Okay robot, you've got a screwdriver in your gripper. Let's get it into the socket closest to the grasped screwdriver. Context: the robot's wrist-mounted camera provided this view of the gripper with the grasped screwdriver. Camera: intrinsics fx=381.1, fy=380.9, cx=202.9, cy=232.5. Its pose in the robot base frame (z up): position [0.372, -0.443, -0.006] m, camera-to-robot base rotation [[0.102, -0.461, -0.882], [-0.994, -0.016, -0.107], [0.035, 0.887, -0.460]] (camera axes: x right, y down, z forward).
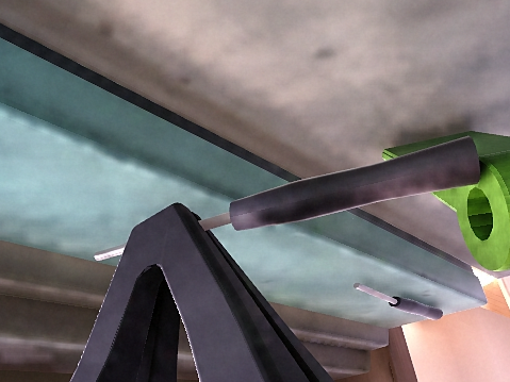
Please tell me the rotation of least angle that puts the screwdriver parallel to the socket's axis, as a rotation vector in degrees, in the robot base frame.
[4, 2, -9]

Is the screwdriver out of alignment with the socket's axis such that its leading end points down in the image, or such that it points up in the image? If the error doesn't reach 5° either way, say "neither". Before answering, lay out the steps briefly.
Leading end at x=472, y=159
50 mm back along its center line: x=186, y=218
If it were straight, that would be at x=167, y=219
The difference has a component of 0.3 px down in the image
At about 5.08 px/mm, that's 0.3 / 5.08 = 0.1 mm
Its back end leans asin(0.1 / 50) = 0° that way
=> neither

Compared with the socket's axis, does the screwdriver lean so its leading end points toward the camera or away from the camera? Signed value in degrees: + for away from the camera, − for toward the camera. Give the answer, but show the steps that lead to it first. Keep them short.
If it were straight, the screwdriver would be seen about 69° from end-on
It's seen about 79° from end-on
Its back end leans 79 - 69 = 10° away from the camera, so its leading end points toward the camera
=> -10

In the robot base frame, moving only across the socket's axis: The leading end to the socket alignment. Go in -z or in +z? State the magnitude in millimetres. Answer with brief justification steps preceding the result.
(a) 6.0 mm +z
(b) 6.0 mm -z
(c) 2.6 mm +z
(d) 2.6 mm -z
Move down in the image ≈ 8.5 mm, along [-0.43, -0.19, 0.88]
Move away from the camera ≈ 3.1 mm, along [-0.81, -0.35, -0.47]
z: 8.5 × 0.88 + 3.1 × -0.47 = 6.0 mm
=> a

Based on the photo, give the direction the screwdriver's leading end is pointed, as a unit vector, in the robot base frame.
[0.54, -0.84, 0.08]

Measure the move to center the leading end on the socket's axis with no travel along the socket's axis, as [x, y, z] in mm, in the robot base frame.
[-6.2, -2.7, 6.1]

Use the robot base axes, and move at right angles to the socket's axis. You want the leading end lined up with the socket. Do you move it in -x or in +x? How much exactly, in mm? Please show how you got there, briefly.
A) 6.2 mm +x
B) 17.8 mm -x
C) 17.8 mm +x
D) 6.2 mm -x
Move down in the image ≈ 8.5 mm, along [-0.43, -0.19, 0.88]
Move away from the camera ≈ 3.1 mm, along [-0.81, -0.35, -0.47]
x: 8.5 × -0.43 + 3.1 × -0.81 = -6.2 mm
=> D

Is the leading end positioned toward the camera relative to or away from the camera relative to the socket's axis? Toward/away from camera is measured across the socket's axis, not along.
toward

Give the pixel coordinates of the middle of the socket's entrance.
x=479, y=214

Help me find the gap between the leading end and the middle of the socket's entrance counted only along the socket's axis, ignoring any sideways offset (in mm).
0.7 mm

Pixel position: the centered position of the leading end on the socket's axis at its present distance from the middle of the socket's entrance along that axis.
x=474, y=215

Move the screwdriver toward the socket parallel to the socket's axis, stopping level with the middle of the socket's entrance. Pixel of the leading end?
x=478, y=158

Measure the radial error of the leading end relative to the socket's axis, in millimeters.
9.1 mm
